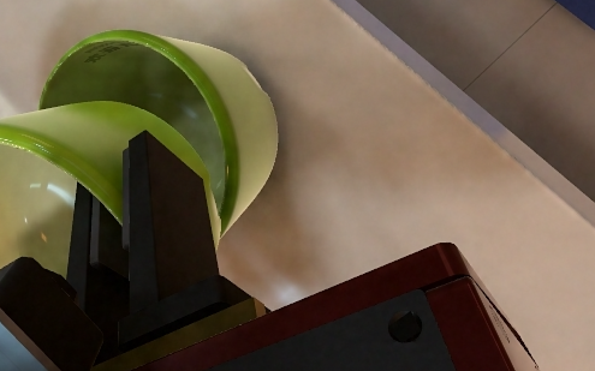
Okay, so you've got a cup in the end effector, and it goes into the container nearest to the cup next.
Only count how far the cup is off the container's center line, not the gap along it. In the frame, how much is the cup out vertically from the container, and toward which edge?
17.5 mm, toward the bottom edge
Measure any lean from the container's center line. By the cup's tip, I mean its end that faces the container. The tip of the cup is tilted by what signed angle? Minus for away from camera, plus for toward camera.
-5°
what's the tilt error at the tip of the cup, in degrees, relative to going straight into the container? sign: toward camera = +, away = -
-5°
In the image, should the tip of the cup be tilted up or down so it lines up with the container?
down
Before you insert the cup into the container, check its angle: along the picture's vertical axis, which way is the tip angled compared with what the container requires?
Up
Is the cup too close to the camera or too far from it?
Too close
